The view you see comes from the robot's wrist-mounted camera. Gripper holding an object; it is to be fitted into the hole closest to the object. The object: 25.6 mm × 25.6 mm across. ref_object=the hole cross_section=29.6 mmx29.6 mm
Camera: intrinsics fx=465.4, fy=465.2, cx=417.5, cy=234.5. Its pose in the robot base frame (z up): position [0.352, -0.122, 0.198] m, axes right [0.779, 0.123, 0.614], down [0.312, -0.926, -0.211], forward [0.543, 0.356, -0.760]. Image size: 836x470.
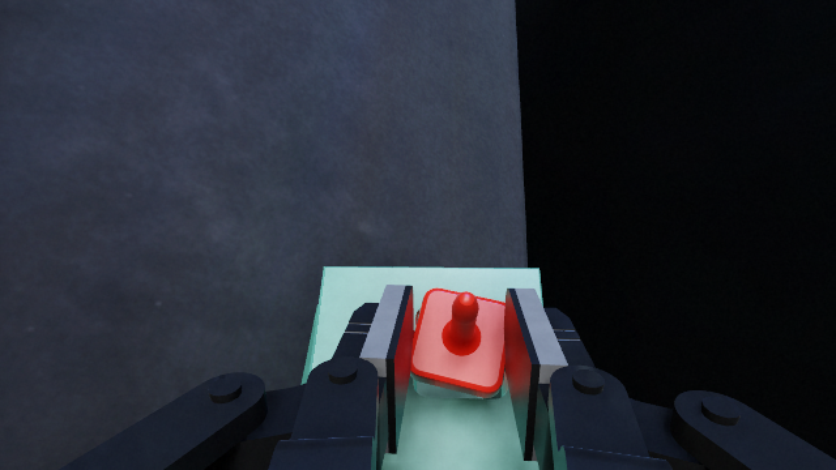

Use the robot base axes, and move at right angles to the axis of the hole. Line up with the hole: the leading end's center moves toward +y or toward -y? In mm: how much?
3.1 mm +y
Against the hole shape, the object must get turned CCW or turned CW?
CCW
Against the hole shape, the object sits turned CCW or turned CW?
CW
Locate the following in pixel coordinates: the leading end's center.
(460,344)
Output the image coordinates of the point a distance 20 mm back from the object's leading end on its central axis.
(463,322)
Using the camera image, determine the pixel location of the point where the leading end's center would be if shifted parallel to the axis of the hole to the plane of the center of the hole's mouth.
(458,359)
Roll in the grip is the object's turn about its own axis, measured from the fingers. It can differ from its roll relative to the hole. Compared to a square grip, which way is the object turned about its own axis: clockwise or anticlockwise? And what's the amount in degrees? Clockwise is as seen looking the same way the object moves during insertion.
11° clockwise
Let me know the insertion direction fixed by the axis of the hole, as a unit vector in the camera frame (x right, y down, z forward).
[0.06, 0.46, 0.89]
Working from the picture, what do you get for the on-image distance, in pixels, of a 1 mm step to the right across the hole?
3.1
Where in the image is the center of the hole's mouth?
(460,349)
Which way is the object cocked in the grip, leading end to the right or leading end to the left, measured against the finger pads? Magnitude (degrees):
1° left
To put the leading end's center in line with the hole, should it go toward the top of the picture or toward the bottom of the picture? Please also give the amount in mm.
3.0 mm up
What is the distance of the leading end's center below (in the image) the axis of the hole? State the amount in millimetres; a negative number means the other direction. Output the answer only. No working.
3.0
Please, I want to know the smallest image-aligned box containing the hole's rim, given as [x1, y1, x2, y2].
[412, 304, 509, 399]
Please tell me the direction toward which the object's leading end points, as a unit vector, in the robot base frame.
[0.66, -0.13, -0.74]
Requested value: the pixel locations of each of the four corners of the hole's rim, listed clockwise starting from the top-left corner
(415,304), (504,306), (509,399), (412,396)
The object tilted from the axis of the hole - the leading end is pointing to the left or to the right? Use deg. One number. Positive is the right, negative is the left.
-1
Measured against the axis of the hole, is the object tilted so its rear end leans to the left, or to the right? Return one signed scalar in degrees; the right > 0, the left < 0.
1
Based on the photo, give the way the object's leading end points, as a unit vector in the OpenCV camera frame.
[0.04, 0.48, 0.88]
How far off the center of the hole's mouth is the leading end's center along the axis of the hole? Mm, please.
Hard to tell from nearly end-on: probably 16 to 32 mm. A side view would help.
